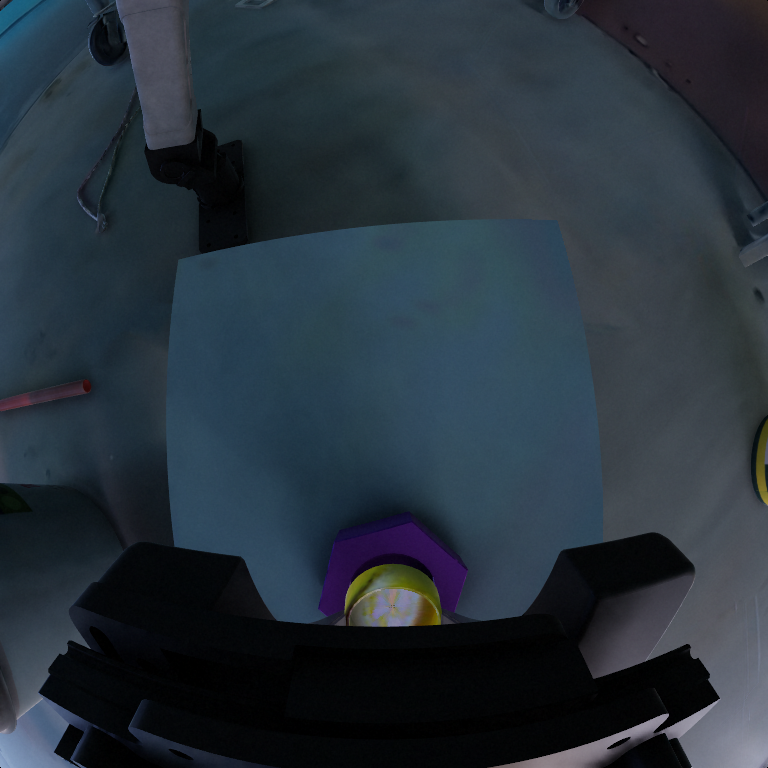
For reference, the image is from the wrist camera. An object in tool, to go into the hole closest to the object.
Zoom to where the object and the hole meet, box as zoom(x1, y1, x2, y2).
zoom(340, 510, 490, 660)
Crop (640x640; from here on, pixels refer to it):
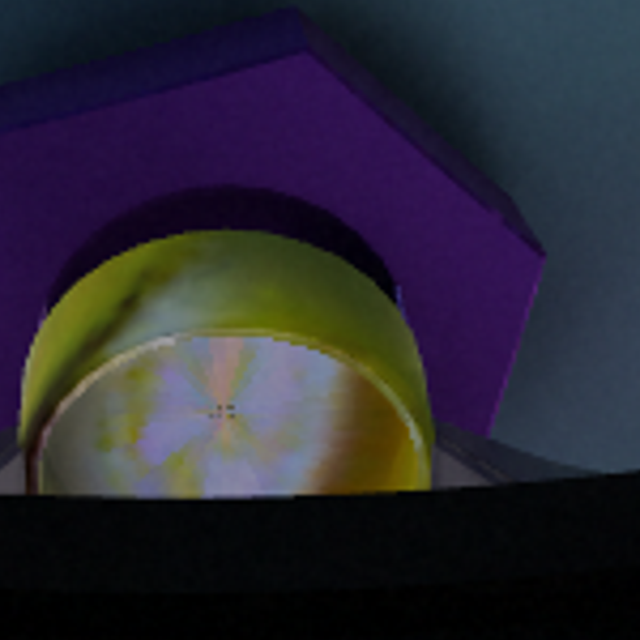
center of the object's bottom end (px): [223, 399]
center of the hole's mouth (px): [223, 353]
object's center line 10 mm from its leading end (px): [226, 450]
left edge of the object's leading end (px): [22, 404]
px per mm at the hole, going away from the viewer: 8.1
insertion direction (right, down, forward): [0.00, 0.14, 0.99]
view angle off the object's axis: 30°
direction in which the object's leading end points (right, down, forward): [-0.01, 0.06, 1.00]
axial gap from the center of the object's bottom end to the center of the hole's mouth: 19 mm
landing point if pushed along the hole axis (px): [220, 327]
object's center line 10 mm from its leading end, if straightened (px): [225, 444]
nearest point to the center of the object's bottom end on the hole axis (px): [227, 426]

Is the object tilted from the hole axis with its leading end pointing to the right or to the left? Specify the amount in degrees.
0°

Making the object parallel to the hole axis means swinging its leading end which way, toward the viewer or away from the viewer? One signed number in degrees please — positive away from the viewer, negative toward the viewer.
+4

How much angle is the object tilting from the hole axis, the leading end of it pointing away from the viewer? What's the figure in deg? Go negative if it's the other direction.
-4

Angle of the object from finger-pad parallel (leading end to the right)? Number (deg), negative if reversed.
-1
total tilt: 4°
